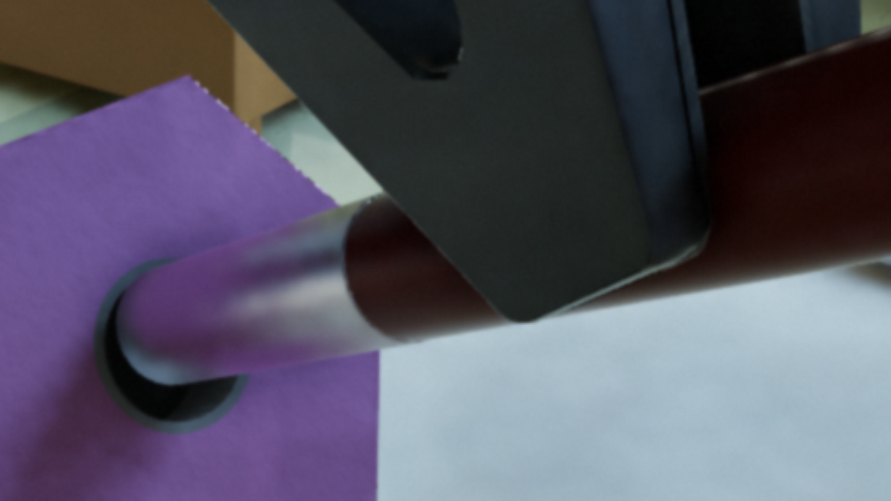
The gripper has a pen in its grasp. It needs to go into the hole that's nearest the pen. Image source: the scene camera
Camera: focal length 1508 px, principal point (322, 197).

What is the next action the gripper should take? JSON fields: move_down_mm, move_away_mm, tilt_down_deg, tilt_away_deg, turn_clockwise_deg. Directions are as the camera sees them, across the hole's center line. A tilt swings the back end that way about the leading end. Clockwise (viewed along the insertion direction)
{"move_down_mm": 2.0, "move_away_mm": 0.3, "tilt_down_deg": -1, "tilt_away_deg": 0, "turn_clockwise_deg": 0}
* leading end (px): (168, 325)
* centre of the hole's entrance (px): (175, 345)
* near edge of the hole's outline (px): (107, 364)
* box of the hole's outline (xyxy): [105, 269, 242, 421]
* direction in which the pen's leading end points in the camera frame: [-0.52, 0.18, 0.84]
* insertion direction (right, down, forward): [-0.52, 0.20, 0.83]
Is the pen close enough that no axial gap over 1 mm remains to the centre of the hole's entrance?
yes
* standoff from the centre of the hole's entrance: 0.2 mm
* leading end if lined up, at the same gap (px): (176, 344)
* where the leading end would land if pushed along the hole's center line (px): (167, 326)
